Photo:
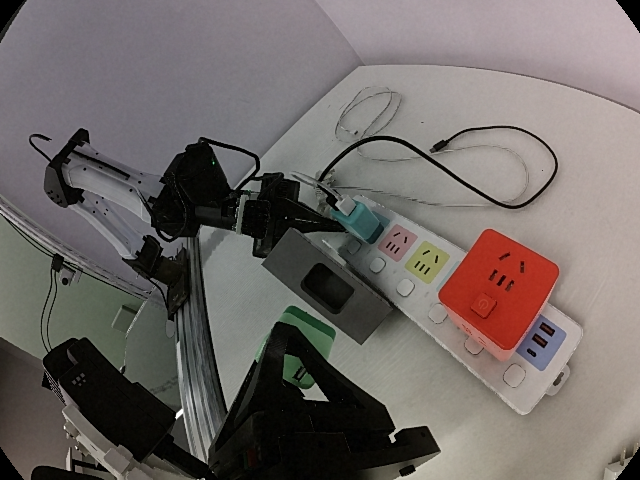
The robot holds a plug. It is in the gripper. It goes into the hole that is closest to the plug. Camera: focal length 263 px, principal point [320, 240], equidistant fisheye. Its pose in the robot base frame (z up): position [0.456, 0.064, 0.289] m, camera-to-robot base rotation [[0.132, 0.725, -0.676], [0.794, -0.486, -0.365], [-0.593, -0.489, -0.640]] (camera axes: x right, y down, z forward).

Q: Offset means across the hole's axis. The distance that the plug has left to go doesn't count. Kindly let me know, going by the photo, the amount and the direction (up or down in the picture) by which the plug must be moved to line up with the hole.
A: Up, 19.6 mm
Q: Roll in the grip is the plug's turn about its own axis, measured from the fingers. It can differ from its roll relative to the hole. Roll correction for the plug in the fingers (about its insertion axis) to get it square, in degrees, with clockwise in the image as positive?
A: 2.5°
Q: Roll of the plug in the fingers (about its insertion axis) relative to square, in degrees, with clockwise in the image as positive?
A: -2.5°
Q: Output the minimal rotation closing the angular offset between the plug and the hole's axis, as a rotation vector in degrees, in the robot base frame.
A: [-8, -9, 10]
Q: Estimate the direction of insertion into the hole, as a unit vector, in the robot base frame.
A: [-0.63, -0.29, -0.72]
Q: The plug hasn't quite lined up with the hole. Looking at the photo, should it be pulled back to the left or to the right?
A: It should be pulled back to the right.
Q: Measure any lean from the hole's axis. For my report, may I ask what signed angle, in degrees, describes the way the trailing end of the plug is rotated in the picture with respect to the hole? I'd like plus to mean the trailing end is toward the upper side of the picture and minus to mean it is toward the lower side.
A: -14.2°
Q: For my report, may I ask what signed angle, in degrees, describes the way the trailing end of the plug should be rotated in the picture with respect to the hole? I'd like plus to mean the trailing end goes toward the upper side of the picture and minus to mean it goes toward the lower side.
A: +14.2°
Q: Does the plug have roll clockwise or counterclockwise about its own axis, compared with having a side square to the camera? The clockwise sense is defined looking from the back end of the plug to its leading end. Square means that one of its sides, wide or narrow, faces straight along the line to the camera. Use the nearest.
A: clockwise
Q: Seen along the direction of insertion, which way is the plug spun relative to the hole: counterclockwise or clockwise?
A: It's spun counterclockwise.
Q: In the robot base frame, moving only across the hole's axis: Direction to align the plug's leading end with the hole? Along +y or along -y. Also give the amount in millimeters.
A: +y, 17.4 mm
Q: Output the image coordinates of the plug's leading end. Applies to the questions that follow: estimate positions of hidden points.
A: [312, 318]
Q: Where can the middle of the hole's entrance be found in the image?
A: [327, 288]
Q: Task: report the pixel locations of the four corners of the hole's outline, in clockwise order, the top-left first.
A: [318, 259], [358, 291], [336, 317], [297, 285]
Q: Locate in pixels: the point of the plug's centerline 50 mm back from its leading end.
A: [292, 355]
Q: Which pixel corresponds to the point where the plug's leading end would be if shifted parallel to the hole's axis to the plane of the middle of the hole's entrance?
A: [316, 310]
